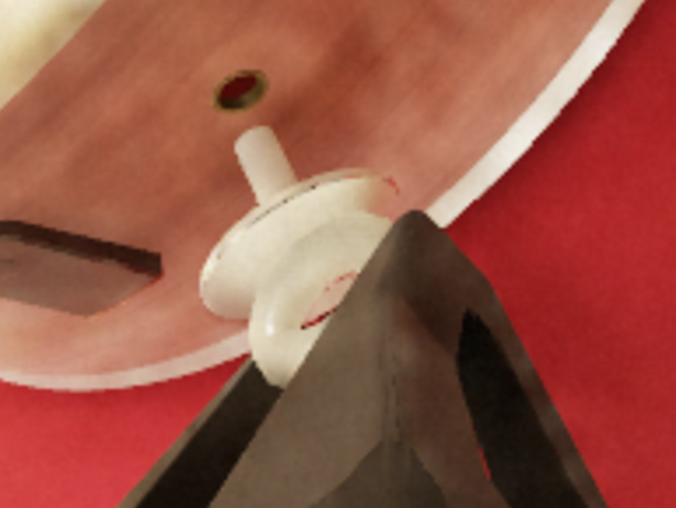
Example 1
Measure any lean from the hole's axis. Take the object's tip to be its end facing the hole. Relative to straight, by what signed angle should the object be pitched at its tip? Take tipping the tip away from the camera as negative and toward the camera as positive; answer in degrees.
-5°

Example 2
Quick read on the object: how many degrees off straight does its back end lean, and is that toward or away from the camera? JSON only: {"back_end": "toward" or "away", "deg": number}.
{"back_end": "away", "deg": 5}

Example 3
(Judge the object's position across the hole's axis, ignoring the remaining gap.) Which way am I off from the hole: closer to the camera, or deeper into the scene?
Deeper into the scene.

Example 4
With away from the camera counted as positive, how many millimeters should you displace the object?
-6.7 mm

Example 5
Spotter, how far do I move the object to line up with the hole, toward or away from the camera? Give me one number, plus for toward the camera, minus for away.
+6.7 mm

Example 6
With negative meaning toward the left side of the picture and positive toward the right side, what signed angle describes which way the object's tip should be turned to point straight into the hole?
+3°
